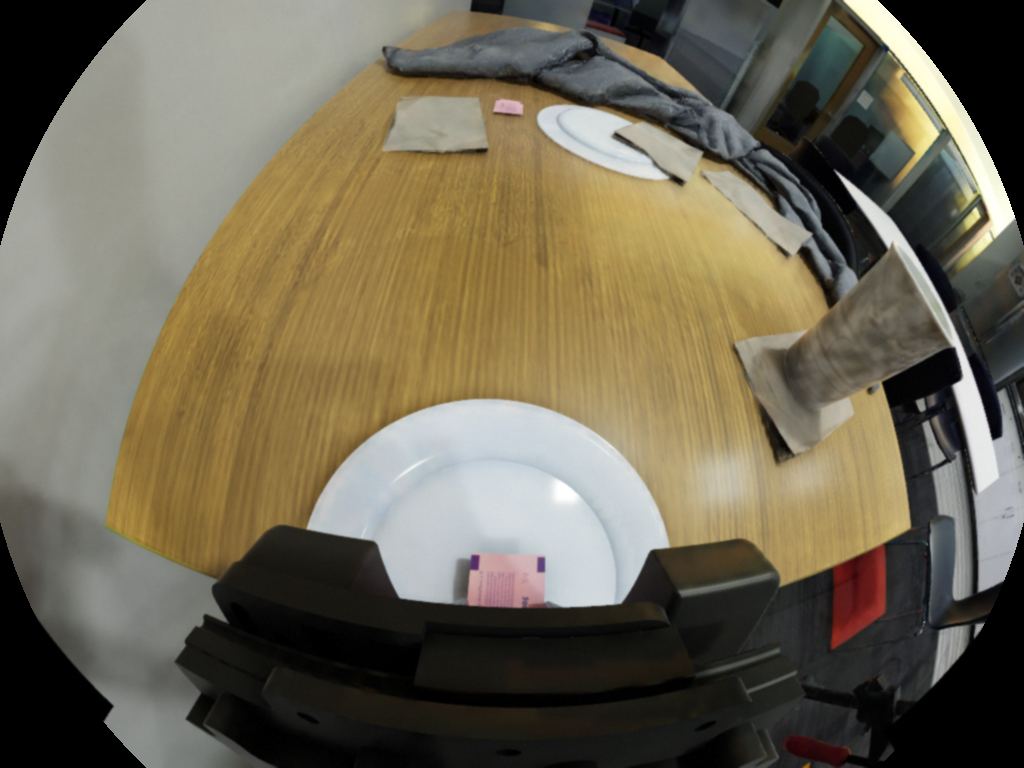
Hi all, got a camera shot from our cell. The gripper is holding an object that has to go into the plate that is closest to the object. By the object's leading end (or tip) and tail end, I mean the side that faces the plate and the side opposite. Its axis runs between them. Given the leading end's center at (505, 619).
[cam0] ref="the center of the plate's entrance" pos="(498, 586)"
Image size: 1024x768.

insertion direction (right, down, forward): [-0.18, 0.42, 0.89]
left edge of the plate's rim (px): (317, 571)

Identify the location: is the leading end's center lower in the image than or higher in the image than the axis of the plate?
lower

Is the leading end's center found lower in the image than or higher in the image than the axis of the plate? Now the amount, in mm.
lower, 15 mm

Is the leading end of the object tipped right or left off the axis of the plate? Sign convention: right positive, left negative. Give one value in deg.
9
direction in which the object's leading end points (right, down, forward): [-0.02, 0.42, 0.91]
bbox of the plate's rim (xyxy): [317, 415, 658, 741]

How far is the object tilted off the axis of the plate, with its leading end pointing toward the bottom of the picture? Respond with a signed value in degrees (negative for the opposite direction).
0
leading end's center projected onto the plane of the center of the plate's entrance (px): (502, 615)
